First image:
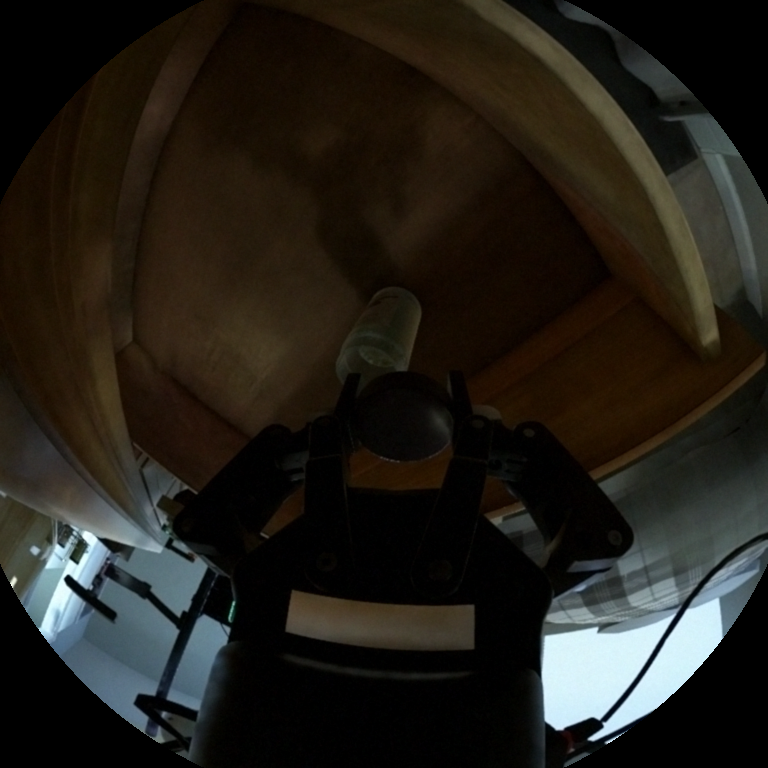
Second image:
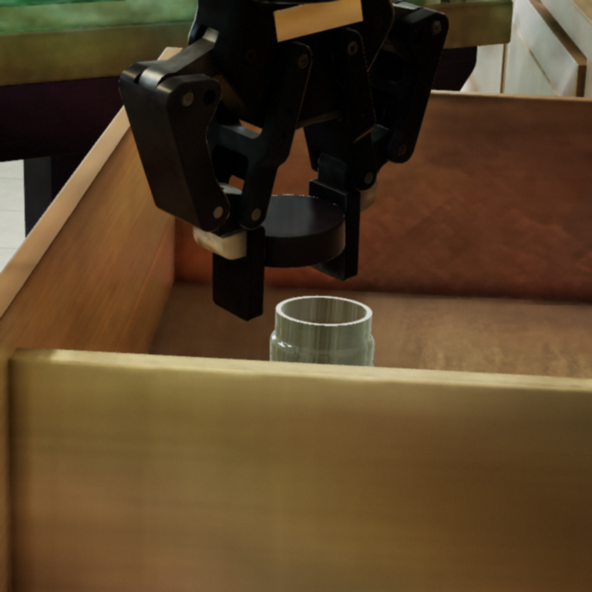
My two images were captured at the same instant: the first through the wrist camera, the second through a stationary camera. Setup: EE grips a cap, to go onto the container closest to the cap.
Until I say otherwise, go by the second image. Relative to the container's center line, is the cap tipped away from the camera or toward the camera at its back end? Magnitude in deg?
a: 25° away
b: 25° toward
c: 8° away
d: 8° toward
d

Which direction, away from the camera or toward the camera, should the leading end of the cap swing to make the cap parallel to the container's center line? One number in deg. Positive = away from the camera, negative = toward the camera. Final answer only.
-8

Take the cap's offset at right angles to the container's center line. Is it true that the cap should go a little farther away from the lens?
Yes

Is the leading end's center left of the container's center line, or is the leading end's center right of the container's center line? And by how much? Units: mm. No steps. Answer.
left, 15.3 mm

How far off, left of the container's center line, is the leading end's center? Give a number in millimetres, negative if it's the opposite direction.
15.3

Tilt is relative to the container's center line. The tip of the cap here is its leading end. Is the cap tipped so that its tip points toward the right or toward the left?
Its tip points toward the right.

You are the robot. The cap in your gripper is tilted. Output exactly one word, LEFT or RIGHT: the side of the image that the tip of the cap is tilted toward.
RIGHT
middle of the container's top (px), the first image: (367, 374)
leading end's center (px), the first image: (404, 411)
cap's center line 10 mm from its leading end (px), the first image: (403, 426)
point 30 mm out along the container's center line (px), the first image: (352, 411)
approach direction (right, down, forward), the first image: [0.21, -0.63, 0.75]
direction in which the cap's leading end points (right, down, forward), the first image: [0.09, -0.58, 0.81]
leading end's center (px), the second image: (286, 244)
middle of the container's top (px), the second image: (323, 310)
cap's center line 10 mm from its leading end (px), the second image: (286, 220)
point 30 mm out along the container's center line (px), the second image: (327, 237)
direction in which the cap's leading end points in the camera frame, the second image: [0.01, 0.91, 0.42]
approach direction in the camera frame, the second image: [-0.04, 0.95, 0.30]
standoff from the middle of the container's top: 32.7 mm
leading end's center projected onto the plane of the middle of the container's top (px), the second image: (283, 326)
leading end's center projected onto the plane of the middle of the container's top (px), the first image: (414, 368)
